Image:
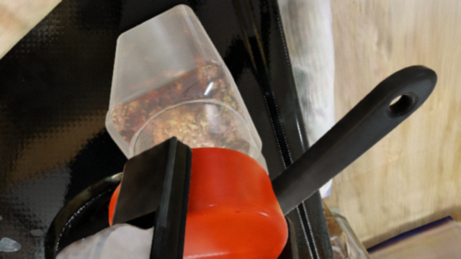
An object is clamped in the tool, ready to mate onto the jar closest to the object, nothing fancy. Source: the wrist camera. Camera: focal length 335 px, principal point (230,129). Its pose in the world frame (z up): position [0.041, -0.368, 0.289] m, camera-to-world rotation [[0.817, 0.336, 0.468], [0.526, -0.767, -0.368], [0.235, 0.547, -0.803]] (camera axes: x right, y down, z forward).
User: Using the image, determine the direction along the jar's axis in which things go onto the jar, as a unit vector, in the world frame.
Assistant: [0.00, 0.00, -1.00]
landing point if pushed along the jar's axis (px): (191,193)
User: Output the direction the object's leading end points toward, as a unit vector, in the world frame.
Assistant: [-0.08, 0.10, -0.99]
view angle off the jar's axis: 45 degrees
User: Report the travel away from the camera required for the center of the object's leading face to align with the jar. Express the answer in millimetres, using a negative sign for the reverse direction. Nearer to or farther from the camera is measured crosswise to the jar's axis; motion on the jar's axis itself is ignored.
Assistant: 0
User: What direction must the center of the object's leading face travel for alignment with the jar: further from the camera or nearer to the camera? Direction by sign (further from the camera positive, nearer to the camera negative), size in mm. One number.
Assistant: 0
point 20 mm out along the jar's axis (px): (214,232)
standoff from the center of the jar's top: 6 mm
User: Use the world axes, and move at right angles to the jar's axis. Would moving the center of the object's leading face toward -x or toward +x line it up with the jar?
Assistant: +x
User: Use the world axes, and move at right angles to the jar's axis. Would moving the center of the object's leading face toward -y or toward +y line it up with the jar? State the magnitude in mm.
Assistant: +y, 3 mm
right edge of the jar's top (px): (268,173)
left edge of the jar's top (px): (135,206)
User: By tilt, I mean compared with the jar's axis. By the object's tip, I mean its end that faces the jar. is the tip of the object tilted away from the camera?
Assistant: no
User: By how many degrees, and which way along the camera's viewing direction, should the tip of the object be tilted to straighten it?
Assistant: 7° away from the camera
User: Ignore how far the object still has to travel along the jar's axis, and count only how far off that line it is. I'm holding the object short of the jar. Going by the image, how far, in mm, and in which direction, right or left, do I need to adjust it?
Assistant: 5 mm, right
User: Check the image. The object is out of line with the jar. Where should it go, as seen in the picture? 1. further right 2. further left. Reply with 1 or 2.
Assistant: 1
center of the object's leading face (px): (193,204)
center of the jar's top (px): (204,189)
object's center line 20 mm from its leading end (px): (204,255)
